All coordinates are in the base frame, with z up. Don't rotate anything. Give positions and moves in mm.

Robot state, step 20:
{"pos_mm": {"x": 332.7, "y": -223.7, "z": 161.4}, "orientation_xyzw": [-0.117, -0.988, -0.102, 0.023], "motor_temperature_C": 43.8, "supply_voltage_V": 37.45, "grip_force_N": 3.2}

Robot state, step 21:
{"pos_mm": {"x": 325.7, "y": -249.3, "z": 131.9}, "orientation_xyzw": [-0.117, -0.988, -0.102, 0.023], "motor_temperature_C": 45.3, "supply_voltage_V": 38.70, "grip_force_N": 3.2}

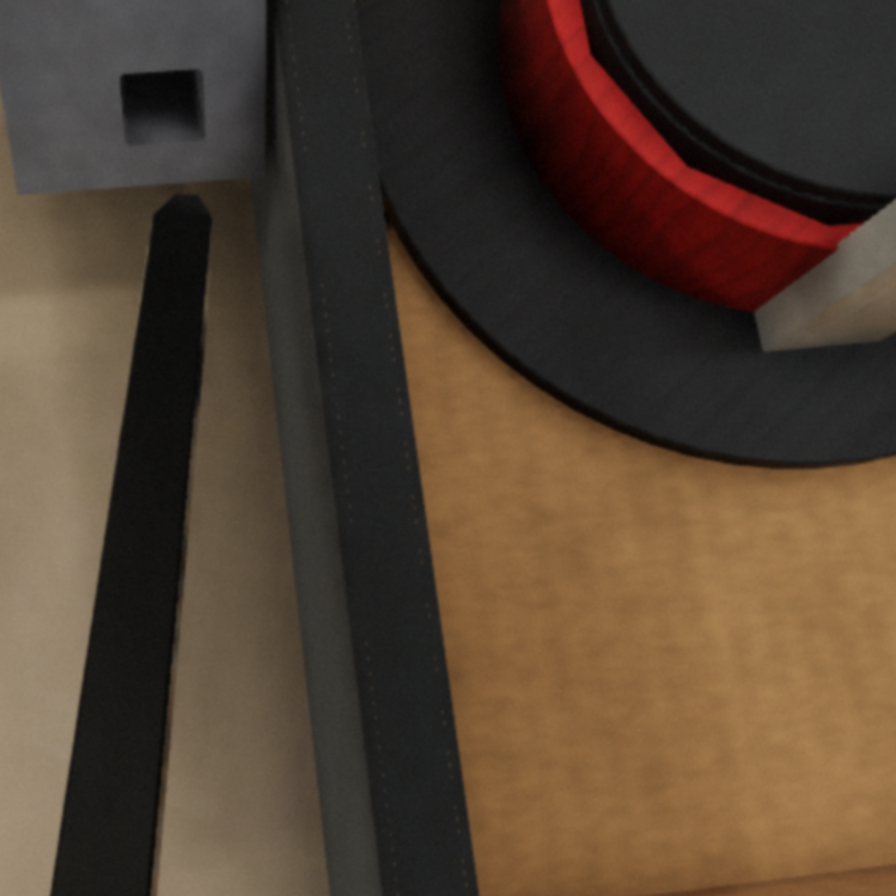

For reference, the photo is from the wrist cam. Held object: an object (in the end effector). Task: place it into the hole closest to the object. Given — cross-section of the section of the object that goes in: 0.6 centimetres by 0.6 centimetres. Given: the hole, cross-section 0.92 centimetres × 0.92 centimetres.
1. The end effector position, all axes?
{"x": 325.7, "y": -249.3, "z": 131.9}

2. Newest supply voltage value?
38.70 V

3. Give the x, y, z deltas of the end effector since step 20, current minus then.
{"x": -7.0, "y": -25.6, "z": -29.5}

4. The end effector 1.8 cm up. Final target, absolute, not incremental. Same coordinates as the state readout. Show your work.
Now at {"x": 325.7, "y": -249.3, "z": 131.9}
Move by {"x": 0.0, "y": 0.0, "z": 18.0}
x: 325.7 + 0.0 = 325.7
y: -249.3 + 0.0 = -249.3
z: 131.9 + 18.0 = 149.9
Answer: {"x": 325.7, "y": -249.3, "z": 149.9}
